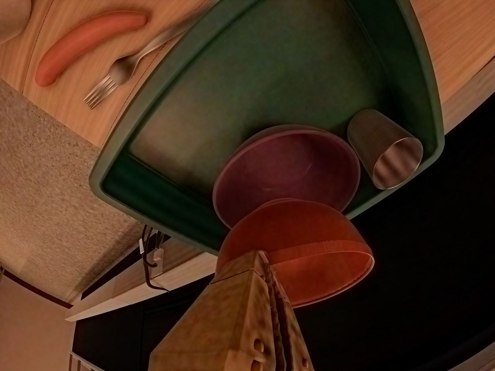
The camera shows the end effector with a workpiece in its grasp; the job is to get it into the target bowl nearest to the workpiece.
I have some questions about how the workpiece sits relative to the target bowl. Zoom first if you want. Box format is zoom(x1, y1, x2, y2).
zoom(90, 60, 390, 360)
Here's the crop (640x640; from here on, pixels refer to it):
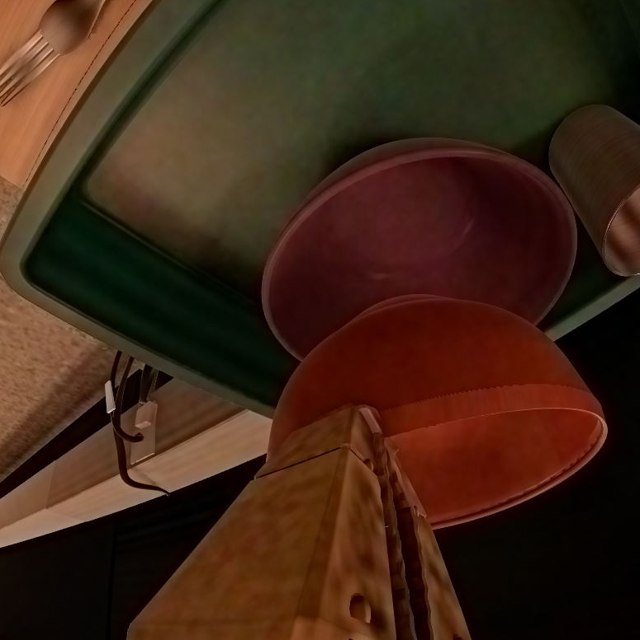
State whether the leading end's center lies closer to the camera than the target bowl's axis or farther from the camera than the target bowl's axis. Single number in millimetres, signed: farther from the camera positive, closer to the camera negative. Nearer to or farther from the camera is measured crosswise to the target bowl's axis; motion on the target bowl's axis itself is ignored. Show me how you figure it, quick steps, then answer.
Leading end at (406, 336), target bowl at (428, 295)
Gap along the axis ≈ 6.7 mm
Pushed straight in, it lands at (403, 326)
Its miss has a component of 22.9 px farther from the camera
Scale that way ≈ 1.28 px/mm
Offset = 22.9 / 1.28 = 17.9 mm
Answer: 17.9
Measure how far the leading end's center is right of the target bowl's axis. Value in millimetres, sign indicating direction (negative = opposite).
-16.0
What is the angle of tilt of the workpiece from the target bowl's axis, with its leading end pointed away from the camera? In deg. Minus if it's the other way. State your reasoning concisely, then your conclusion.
Leading end at (406, 336)
50 mm back along its center line: (427, 425)
If it were straight, that would be at (427, 425)
The difference has a component of 0.7 px farther from the camera
At about 0.96 px/mm, that's 0.7 / 0.96 = 0.7 mm
Its rear end leans asin(0.7 / 50) = 1° that way, so its leading end points closer to the camera
Answer: -1
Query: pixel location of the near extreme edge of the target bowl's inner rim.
(395, 164)
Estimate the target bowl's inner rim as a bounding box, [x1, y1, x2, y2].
[269, 157, 572, 381]
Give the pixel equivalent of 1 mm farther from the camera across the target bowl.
1.4
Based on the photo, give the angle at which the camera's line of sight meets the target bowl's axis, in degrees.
49°
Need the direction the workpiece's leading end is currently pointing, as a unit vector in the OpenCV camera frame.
[-0.10, -0.69, 0.72]
